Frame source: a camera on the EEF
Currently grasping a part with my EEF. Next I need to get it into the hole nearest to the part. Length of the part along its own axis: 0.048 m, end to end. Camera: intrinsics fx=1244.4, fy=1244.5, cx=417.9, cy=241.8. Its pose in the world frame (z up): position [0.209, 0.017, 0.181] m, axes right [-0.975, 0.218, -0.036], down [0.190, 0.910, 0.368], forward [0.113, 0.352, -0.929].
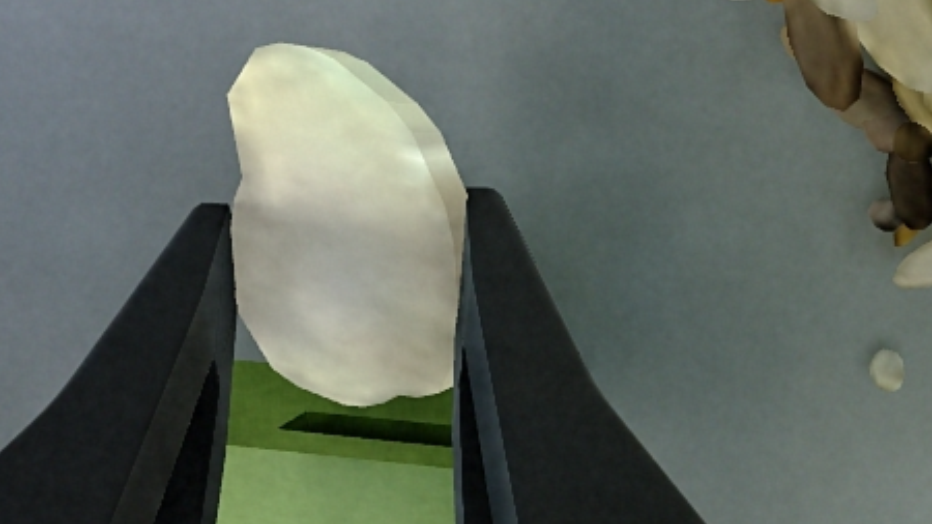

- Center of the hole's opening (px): (388,429)
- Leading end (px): (369,402)
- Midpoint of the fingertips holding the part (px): (346,237)
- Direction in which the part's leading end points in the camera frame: [0.07, 0.72, 0.69]
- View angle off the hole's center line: 39°
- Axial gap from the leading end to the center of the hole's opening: 9.0 mm
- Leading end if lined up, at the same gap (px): (381,379)
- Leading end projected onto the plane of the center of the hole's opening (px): (377,452)
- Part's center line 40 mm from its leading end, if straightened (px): (323,111)
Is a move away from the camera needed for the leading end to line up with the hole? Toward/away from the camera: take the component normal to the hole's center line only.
Yes
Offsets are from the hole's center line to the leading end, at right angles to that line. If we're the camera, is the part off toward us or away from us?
toward us
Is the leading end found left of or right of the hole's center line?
Left
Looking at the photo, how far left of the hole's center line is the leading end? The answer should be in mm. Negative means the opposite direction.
+1.6
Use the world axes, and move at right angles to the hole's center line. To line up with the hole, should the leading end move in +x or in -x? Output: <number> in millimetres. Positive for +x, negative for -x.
-1.3
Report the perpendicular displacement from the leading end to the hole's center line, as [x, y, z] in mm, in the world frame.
[-1.3, -1.0, -2.9]
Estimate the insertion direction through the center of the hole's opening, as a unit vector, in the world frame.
[0.14, 0.92, -0.36]
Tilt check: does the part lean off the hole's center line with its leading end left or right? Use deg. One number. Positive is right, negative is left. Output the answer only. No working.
0
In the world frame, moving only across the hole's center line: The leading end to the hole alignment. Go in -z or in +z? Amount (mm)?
-z, 2.9 mm
